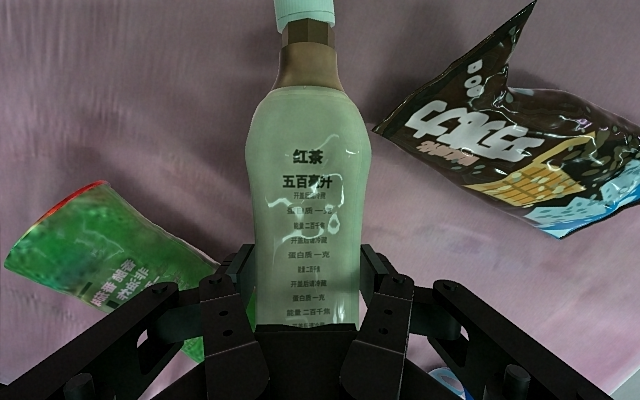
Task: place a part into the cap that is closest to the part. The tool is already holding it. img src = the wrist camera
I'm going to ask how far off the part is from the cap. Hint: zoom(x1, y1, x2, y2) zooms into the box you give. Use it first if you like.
zoom(200, 0, 420, 220)
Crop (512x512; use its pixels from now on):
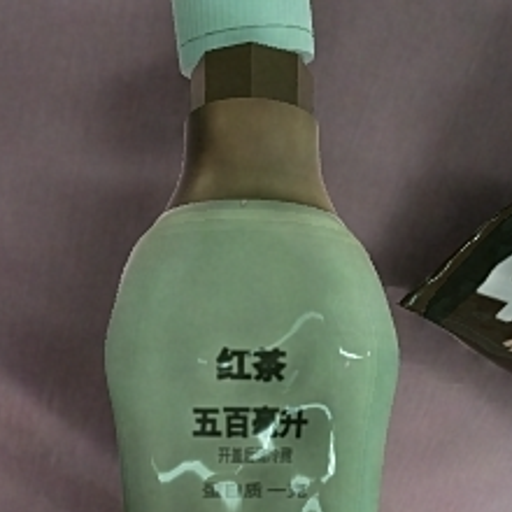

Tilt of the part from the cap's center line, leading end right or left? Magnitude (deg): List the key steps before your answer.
Leading end at x=252, y=75
50 mm back along its center line: x=250, y=316
If it were straight, that would be at x=278, y=314
The difference has a component of 26.3 px left
At about 4.35 px/mm, that's 26.3 / 4.35 = 6.0 mm
Its back end leans asin(6.0 / 50) = 7° that way, so its leading end points right
Final answer: right, 7°

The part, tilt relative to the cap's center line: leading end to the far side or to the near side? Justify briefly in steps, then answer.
If it were straight, the part would be seen about 80° from end-on
It's seen about 65° from end-on
Its back end leans 80 - 65 = 15° to the near side, so its leading end points to the far side
Final answer: far side

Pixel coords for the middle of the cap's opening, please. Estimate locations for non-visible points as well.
x=247, y=66

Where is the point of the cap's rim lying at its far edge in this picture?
x=249, y=77

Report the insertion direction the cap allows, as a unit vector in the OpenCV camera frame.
[-0.11, -0.92, -0.37]

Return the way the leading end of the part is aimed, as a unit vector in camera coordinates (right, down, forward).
[0.01, -0.99, -0.11]

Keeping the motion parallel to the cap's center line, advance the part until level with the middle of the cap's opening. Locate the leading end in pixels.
x=249, y=48

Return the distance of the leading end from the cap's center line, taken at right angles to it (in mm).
16.7 mm
